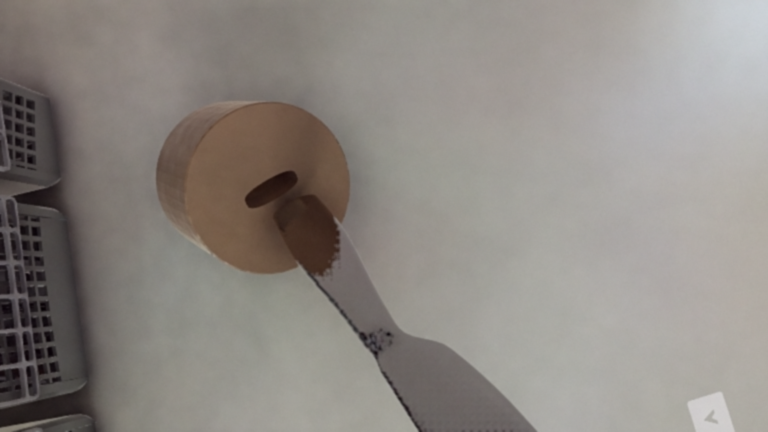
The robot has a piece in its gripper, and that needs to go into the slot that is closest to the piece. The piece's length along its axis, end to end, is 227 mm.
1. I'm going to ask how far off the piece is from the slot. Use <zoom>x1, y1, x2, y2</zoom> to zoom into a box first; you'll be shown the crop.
<zoom>210, 90, 440, 320</zoom>
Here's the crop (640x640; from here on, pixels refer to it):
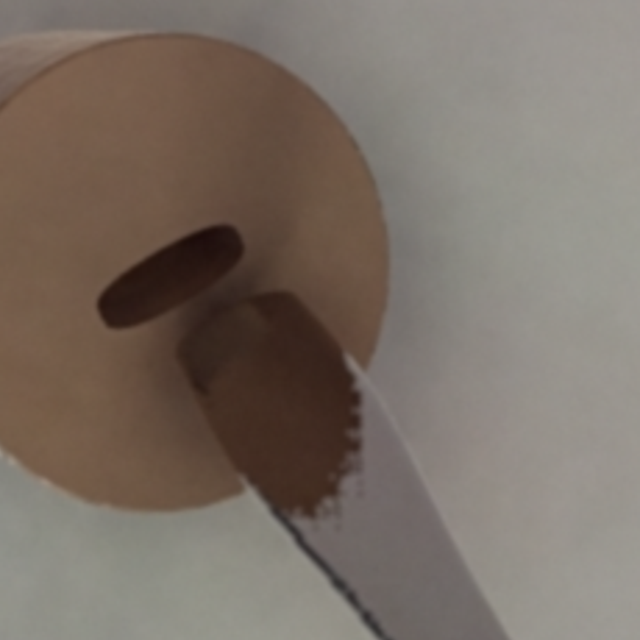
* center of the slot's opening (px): (171, 276)
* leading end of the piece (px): (232, 322)
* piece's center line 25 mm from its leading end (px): (273, 381)
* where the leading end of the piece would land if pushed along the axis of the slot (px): (223, 319)
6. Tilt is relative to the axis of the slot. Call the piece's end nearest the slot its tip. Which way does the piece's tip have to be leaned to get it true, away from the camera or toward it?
Toward
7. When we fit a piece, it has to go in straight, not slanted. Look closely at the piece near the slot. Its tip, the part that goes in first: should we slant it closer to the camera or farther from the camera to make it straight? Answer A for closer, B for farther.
A
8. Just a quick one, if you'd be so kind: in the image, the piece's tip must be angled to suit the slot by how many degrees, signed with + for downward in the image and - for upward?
+12°
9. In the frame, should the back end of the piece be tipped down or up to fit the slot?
up
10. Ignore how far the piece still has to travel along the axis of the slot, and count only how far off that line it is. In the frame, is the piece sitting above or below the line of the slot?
Below
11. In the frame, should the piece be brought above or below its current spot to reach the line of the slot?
Above
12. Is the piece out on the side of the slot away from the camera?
Yes
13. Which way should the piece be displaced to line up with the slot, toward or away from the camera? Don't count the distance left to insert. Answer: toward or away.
toward
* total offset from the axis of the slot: 0.96 cm
